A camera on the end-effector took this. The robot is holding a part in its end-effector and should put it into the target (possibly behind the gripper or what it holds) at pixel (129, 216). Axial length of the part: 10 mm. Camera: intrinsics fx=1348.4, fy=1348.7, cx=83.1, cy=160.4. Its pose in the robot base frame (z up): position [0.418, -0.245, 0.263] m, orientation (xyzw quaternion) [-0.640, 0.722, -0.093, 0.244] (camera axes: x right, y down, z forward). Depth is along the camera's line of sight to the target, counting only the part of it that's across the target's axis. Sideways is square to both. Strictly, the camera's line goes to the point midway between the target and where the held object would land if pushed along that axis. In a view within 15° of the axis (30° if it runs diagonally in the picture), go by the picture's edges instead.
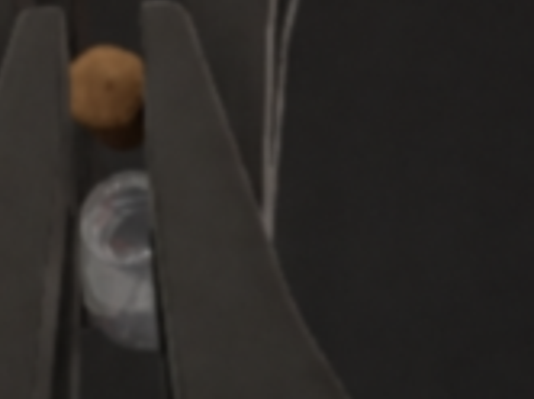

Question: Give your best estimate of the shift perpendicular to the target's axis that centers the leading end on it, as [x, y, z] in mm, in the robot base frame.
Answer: [-2.9, 2.6, 0.0]
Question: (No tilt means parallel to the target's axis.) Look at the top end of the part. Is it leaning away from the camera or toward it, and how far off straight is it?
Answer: Toward the camera, 7.2 degrees
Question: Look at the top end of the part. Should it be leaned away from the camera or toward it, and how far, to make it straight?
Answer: Away from the camera, 7.2 degrees
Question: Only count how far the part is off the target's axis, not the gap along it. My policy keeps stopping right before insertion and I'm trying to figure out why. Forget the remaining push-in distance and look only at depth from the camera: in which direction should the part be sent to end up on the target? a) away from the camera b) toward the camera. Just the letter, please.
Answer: b
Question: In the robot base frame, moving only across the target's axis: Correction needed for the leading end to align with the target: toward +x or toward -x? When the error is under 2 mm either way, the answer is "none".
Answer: -x
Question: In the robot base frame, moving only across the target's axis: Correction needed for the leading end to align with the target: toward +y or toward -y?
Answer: +y
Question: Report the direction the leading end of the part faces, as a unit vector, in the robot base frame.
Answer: [0.13, -0.01, -0.99]
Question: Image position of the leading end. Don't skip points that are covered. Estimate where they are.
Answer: [126, 126]
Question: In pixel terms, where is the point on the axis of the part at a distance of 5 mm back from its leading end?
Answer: [115, 106]
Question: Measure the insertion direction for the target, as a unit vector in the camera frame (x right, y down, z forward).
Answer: [0.23, 0.45, 0.86]
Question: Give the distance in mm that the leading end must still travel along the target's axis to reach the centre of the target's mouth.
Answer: 12.6 mm
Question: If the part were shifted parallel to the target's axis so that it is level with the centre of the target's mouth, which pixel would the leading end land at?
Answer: [152, 185]
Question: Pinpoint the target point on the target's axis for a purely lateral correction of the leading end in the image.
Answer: [100, 159]
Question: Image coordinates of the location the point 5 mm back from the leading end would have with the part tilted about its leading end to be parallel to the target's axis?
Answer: [114, 100]
